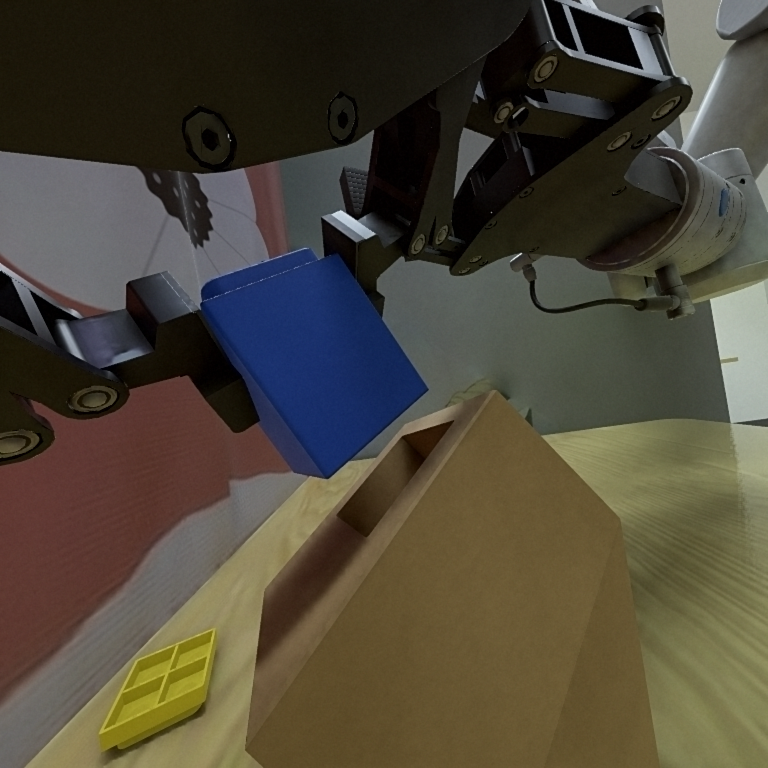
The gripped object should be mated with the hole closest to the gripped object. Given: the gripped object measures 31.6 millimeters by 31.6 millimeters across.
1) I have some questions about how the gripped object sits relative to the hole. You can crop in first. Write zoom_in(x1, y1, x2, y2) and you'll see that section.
zoom_in(30, 180, 490, 640)
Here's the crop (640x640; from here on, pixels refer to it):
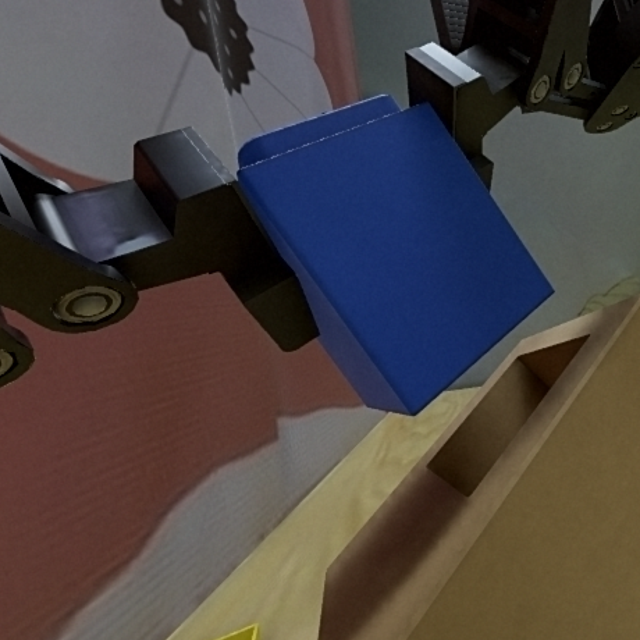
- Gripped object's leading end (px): [455, 353]
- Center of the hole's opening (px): [500, 406]
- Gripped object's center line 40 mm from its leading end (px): [326, 171]
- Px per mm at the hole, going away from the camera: 1.4
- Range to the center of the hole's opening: 8.1 cm
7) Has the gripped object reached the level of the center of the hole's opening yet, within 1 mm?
No
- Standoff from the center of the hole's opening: 14 mm
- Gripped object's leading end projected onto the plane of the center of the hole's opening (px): [508, 406]
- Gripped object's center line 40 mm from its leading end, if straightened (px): [301, 199]
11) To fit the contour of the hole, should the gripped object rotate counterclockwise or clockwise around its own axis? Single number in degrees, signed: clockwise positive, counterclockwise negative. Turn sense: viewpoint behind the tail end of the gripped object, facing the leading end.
5
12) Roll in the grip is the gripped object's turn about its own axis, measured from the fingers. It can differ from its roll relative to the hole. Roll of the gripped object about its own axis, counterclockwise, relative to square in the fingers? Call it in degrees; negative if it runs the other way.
5
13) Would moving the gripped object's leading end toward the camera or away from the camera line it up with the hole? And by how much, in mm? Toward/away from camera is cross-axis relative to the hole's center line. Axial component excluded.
Away, 4 mm
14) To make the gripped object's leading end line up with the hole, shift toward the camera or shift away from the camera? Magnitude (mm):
Away, 4 mm
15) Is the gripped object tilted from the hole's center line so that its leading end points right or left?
Left
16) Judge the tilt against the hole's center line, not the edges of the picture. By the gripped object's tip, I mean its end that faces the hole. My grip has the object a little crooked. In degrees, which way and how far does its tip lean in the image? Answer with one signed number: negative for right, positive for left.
9°
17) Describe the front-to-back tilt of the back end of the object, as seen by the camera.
Leaning toward the camera
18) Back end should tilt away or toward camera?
away
